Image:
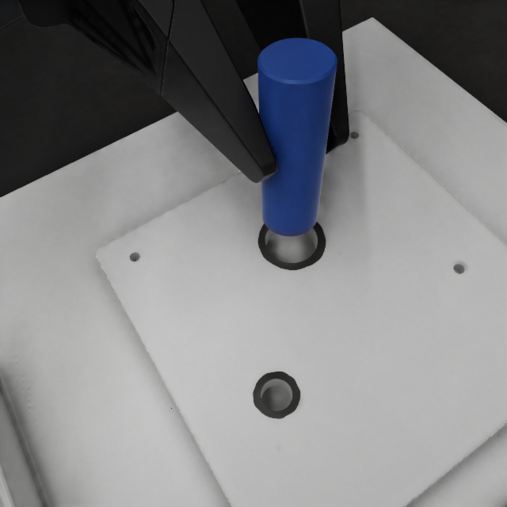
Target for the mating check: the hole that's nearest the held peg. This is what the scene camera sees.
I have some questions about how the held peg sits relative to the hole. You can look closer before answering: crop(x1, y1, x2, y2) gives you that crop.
crop(170, 50, 450, 330)
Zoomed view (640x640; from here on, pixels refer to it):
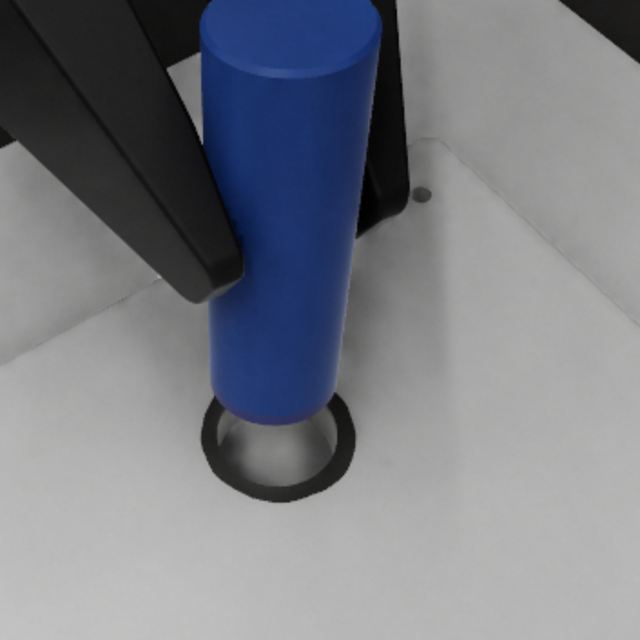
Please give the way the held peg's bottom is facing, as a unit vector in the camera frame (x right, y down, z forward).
[0.03, 0.58, 0.82]
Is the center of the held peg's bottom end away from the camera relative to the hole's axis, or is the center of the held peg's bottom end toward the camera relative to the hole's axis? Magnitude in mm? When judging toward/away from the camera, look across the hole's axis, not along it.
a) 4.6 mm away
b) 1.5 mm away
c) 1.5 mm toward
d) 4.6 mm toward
c
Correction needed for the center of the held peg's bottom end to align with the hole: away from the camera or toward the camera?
away
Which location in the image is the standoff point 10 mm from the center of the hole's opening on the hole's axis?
(279, 396)
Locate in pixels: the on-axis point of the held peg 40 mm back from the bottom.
(287, 109)
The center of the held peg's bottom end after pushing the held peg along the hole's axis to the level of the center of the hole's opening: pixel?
(269, 442)
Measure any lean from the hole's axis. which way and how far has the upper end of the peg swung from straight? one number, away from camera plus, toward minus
+7°
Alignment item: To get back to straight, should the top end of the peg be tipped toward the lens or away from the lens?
The top end should be tipped 7° toward the lens.
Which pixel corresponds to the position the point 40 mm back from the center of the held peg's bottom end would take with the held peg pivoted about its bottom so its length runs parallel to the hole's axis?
(287, 146)
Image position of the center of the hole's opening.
(276, 433)
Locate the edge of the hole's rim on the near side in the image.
(273, 486)
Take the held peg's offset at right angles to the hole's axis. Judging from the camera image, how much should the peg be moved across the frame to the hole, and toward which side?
1.0 mm toward the right
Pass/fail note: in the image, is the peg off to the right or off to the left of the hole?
Off to the left
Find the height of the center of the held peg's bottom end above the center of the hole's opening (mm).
16.8 mm
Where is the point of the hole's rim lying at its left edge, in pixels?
(216, 429)
